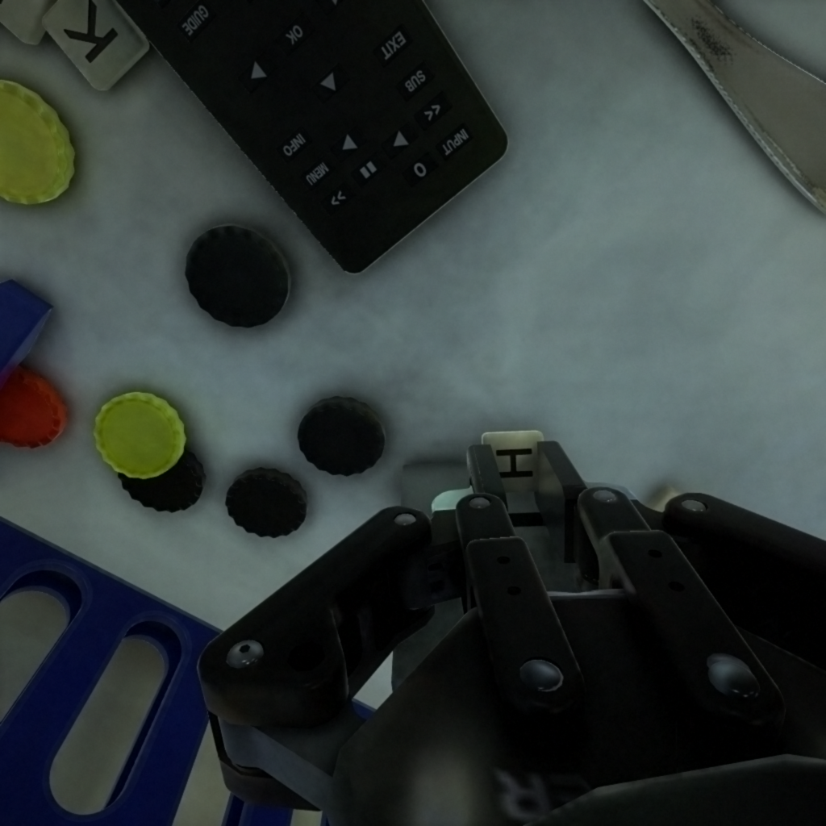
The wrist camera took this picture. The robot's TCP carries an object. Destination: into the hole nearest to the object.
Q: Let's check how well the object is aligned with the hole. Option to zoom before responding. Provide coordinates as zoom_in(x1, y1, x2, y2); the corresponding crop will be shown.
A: zoom_in(430, 410, 590, 570)
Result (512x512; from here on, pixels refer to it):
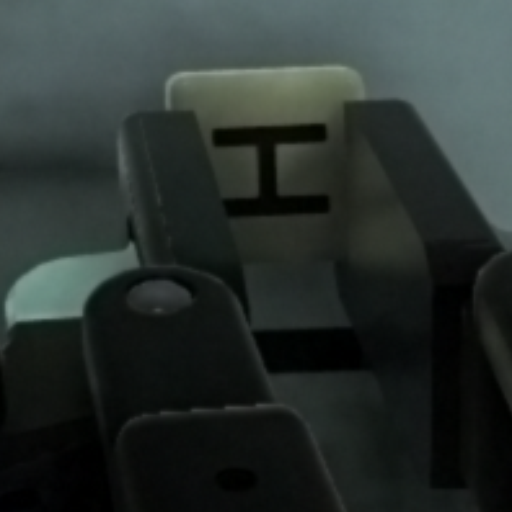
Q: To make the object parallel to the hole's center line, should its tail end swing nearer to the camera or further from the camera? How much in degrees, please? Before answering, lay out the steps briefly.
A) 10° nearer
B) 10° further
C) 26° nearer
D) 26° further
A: If it were straight, the object would be seen about 53° from end-on
It's seen about 79° from end-on
Its tail end leans 79 - 53 = 26° further from the camera, so its leading end points nearer to the camera
Answer: C
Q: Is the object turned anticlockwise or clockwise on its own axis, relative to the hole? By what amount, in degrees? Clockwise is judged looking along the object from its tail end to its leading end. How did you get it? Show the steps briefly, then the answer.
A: Across its leading end, its midline runs from [174, 264] to [365, 256]
Matched to the hole, that would run from [174, 264] to [365, 257]
So it's rolled about 2° anticlockwise
Answer: 2° anticlockwise
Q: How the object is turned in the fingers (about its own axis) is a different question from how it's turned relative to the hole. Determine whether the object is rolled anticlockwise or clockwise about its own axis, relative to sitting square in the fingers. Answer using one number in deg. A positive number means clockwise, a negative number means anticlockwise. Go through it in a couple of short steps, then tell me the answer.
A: Across its leading end, its midline runs from [174, 264] to [365, 256]
Square in the fingers, that would run from [174, 264] to [365, 257]
So it's rolled about 1° anticlockwise
Answer: -1
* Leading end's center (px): [269, 260]
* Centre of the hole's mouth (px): [269, 351]
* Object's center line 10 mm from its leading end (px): [266, 162]
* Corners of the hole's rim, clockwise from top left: [165, 335], [363, 327], [376, 368], [172, 376]
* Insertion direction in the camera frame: [0.06, 0.87, 0.49]
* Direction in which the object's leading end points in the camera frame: [0.04, 1.00, 0.04]
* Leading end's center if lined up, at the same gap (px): [273, 259]
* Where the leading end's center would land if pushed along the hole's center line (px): [266, 352]
